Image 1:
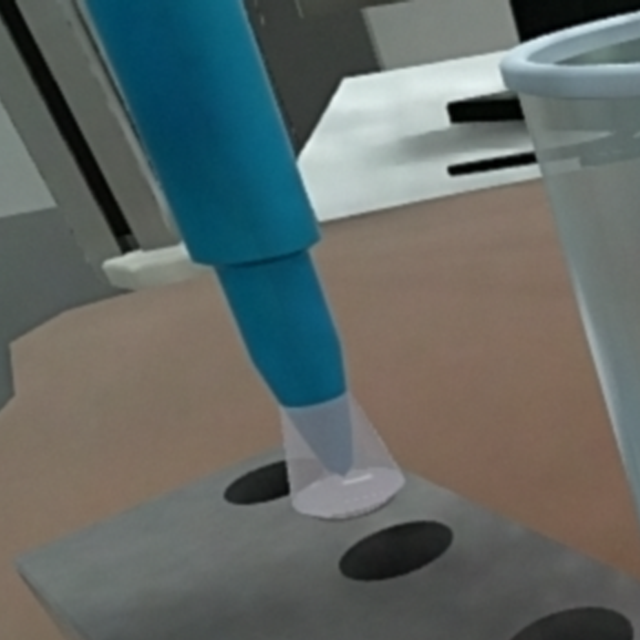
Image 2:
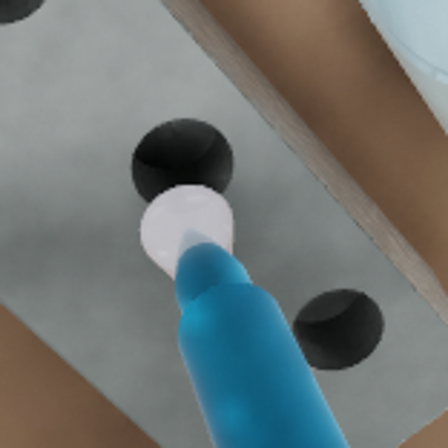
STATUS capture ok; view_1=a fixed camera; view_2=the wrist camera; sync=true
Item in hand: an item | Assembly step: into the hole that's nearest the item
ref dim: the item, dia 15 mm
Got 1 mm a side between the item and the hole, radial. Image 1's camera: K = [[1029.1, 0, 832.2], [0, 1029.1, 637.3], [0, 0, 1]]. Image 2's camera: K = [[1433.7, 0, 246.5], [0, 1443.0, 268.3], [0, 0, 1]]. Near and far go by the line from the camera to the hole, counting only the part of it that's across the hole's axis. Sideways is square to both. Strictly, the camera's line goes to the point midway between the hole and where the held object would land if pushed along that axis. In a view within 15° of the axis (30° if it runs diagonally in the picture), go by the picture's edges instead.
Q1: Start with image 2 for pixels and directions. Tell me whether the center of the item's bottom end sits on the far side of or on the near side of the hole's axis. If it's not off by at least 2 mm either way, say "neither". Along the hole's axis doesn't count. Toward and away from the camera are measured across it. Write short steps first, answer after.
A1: Image 2: leading end at (184, 223), hole at (182, 166)
Image 1: leading end at (354, 503), hole at (396, 549)
Let g be the gap along the axis, d the offset away from image 2's camera, and s the offset to the right in image 2
s ≈ -2.3 mm
In image 2 it looks 8.6 mm out along the axis: 0.45 g + 0.89 d + 0.01 s = 8.6
In image 1 it looks 8.0 mm out along the axis: 0.9 g - 0.43 d - 0.04 s = 8.0
Solving: g = 10.8 mm, d = 4.2 mm
So: Far side
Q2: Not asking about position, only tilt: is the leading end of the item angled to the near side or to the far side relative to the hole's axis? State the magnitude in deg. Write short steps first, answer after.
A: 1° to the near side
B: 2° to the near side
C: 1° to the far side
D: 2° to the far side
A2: If it were straight, the item would be seen about 29° from end-on
It's seen about 27° from end-on
Its back end leans 29 - 27 = 2° to the near side, so its leading end points to the far side
So: D
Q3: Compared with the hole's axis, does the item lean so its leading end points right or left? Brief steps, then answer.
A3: Leading end at (184, 223)
50 mm back along its center line: (254, 387)
If it were straight, that would be at (237, 402)
The difference has a component of 20.8 px right
At about 7.72 px/mm, that's 20.8 / 7.72 = 2.7 mm
Its back end leans asin(2.7 / 50) = 3° that way, so its leading end points left
So: Left
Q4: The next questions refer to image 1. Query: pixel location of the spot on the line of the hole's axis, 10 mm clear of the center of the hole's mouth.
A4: (371, 491)
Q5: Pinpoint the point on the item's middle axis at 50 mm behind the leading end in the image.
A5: (206, 112)
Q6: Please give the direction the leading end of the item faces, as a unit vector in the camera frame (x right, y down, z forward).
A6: [0.08, 0.83, 0.56]
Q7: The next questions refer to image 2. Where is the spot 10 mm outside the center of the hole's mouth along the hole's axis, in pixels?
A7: (191, 193)
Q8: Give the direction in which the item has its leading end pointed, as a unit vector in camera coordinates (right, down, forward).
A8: [-0.22, -0.45, 0.87]
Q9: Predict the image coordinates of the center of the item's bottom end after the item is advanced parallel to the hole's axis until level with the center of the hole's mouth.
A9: (176, 192)
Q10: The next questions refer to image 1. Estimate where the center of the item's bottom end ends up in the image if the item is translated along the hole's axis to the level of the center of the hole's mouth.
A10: (383, 567)
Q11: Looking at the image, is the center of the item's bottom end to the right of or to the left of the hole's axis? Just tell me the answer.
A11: Left
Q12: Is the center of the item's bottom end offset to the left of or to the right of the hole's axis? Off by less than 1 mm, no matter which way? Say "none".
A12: Left
